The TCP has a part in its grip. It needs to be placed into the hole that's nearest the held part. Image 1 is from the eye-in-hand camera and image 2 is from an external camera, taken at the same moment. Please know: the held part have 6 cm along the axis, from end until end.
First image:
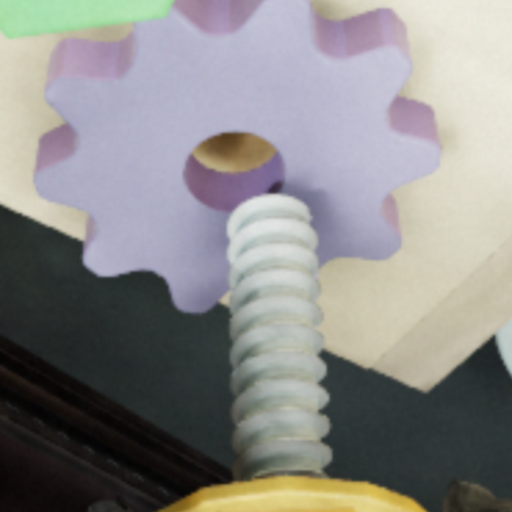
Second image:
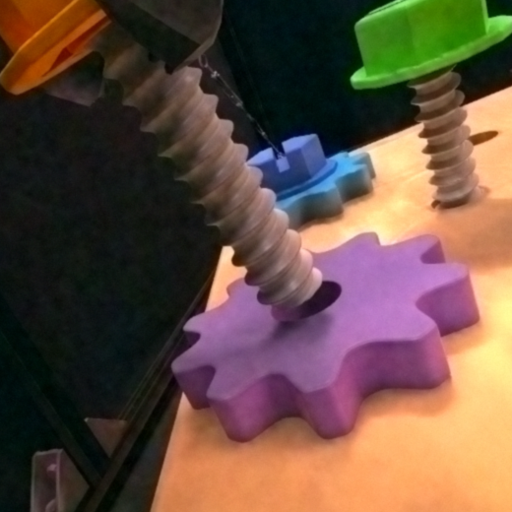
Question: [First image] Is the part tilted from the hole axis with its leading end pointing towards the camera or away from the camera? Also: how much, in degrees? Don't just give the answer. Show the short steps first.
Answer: Leading end at [269, 217]
30 mm back along its center line: [277, 413]
If it were straight, that would be at [276, 387]
The difference has a component of 29.4 px away from the camera
At about 5.55 px/mm, that's 29.4 / 5.55 = 5.3 mm
Its rear end leans asin(5.3 / 30) = 10° that way, so its leading end points towards the camera
Final answer: 10° towards

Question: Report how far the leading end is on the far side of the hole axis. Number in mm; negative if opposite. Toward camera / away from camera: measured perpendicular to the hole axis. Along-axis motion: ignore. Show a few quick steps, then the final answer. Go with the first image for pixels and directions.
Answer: The first image: leading end at [269, 217], hole at [234, 174]
The second image: leading end at [294, 290], hole at [304, 299]
Let g be the gap along the axis, d the offset away from the first image's camera, and s the offset to the right in the first image
s ≈ 4.4 mm
In the first image it looks 5.8 mm out along the axis: 0.62 g + 0.78 d - 0.02 s = 5.8
In the second image it looks 2.1 mm out along the axis: 0.91 g - 0.2 d - 0.37 s = 2.1
Solving: g = 4.9 mm, d = 3.7 mm
Final answer: 3.7
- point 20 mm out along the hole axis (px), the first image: [236, 277]
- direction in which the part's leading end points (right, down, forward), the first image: [0.01, -0.87, 0.49]
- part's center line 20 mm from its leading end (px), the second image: [231, 191]
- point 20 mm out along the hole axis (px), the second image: [263, 198]
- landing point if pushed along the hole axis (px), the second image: [304, 314]
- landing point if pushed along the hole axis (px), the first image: [268, 193]

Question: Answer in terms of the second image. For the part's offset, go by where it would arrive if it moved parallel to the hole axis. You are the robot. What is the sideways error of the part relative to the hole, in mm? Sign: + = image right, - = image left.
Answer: -1.1 mm

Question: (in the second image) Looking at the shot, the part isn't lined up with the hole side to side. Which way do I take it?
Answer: Right

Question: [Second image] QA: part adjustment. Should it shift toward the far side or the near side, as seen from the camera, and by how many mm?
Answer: Far side, 5.6 mm

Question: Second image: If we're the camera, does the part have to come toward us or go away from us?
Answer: away from us
